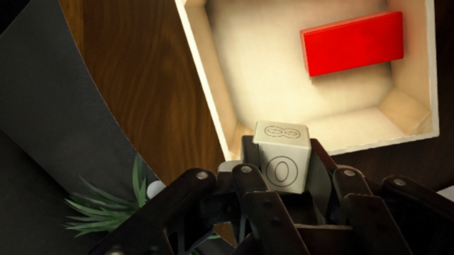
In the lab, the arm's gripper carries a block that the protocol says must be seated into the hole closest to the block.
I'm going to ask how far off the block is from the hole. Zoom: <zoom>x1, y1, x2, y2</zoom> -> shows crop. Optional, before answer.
<zoom>220, 110, 360, 250</zoom>
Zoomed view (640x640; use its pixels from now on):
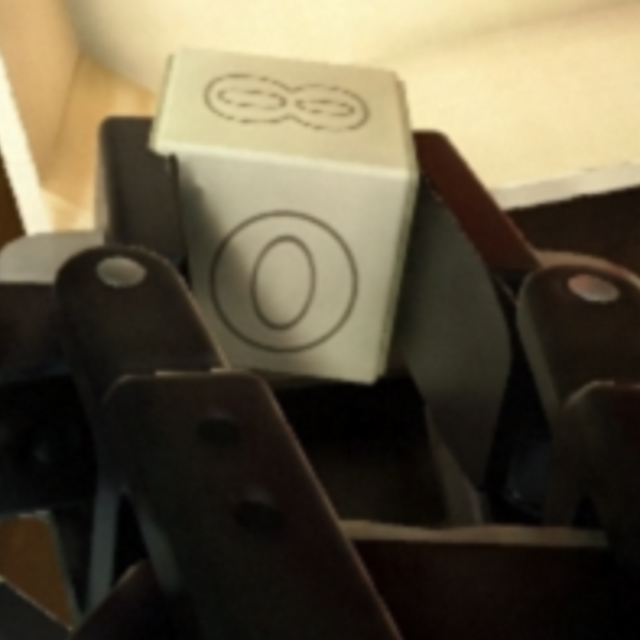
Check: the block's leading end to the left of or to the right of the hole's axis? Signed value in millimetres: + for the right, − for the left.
-3.1
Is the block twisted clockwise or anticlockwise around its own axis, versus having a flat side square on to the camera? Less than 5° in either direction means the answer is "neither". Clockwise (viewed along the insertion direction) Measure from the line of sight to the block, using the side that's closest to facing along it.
neither
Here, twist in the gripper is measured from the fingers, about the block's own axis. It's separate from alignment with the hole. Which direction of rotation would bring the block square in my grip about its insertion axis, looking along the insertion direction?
Counterclockwise
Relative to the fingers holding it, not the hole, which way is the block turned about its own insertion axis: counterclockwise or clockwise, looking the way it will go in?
Clockwise
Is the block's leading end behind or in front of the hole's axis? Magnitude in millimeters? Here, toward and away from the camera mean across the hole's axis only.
0.6 mm behind
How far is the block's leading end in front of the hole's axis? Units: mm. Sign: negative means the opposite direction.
-0.6
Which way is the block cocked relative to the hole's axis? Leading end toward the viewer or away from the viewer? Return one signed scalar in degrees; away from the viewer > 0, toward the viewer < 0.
4
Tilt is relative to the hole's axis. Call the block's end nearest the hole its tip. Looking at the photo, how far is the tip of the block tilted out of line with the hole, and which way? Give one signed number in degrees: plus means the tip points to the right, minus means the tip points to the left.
-15°
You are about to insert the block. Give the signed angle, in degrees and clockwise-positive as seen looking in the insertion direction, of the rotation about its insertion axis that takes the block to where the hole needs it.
-3°
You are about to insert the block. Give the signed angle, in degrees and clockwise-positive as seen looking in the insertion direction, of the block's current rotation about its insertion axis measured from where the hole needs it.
+3°
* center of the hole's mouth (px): (307,455)
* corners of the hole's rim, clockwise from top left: (184,398), (420,375), (456,523), (180,545)
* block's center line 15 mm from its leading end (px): (273,206)
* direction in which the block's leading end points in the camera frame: [-0.05, 0.90, 0.43]
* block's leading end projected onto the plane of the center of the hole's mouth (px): (284,455)
